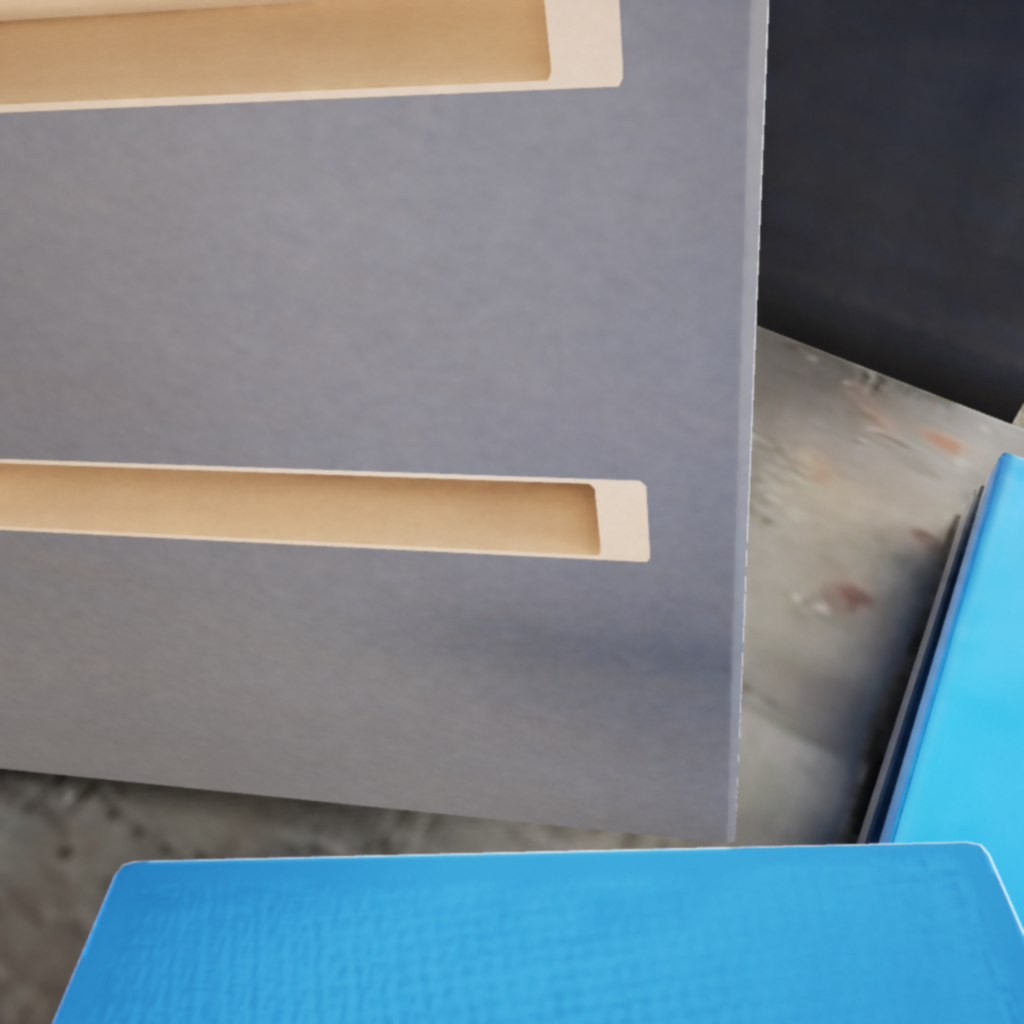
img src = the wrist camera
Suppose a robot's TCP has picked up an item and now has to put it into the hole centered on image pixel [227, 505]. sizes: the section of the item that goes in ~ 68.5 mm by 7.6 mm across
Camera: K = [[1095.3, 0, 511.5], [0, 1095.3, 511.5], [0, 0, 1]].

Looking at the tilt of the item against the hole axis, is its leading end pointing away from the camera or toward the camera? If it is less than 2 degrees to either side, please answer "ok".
away

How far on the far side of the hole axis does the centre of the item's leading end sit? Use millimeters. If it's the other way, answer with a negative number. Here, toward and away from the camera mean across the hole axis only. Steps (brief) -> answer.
Leading end at (551, 871), hole at (227, 505)
Gap along the axis ≈ 25.8 mm
Pushed straight in, it lands at (592, 619)
Its miss has a component of 1.8 px away from the camera
Scale that way ≈ 6.5 px/mm
Offset = 1.8 / 6.5 = 0.3 mm
=> 0.3

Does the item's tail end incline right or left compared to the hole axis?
right

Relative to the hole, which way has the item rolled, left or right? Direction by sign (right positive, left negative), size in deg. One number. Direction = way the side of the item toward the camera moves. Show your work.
Across its leading end, its midline runs from (143, 874) to (976, 869)
Matched to the hole, that would run from (149, 889) to (980, 853)
So it's rolled about 3° right
=> 3

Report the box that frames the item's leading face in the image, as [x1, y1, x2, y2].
[131, 837, 986, 903]

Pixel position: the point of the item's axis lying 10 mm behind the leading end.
(551, 986)

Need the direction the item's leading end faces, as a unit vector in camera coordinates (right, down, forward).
[0.03, -0.56, 0.83]

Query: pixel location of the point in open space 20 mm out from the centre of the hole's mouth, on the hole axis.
(141, 681)

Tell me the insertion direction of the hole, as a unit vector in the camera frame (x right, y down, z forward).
[0.18, -0.72, 0.67]
